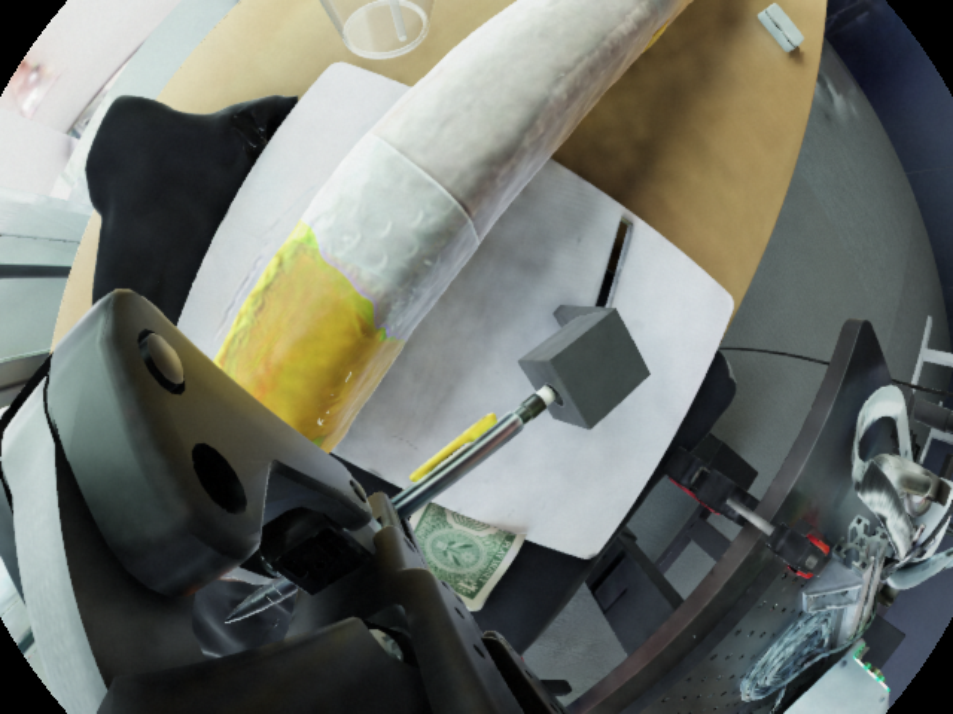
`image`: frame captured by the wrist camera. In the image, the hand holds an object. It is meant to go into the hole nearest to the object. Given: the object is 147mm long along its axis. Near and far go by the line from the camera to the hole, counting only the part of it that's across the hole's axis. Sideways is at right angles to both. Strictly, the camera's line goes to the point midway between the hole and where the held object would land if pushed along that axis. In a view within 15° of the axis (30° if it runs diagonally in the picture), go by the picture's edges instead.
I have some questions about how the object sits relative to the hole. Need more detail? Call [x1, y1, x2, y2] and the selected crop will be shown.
[470, 350, 620, 500]
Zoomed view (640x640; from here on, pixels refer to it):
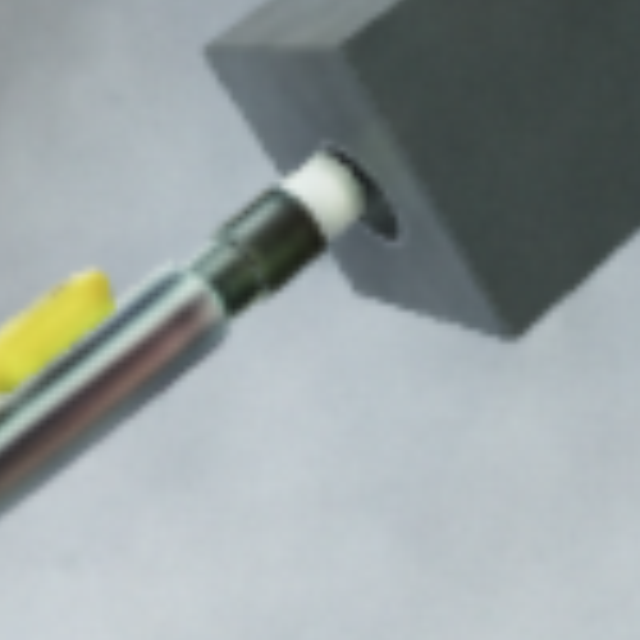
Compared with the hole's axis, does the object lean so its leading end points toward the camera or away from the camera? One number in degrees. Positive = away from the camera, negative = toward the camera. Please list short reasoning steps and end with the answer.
If it were straight, the object would be seen about 72° from end-on
It's seen about 66° from end-on
Its back end leans 72 - 66 = 6° toward the camera, so its leading end points away from the camera
Answer: 6
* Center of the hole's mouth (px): (361, 194)
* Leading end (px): (342, 182)
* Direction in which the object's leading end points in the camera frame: [0.77, -0.55, 0.32]
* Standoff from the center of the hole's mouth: 1.8 mm
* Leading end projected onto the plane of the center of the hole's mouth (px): (358, 169)
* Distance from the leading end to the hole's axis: 4.0 mm
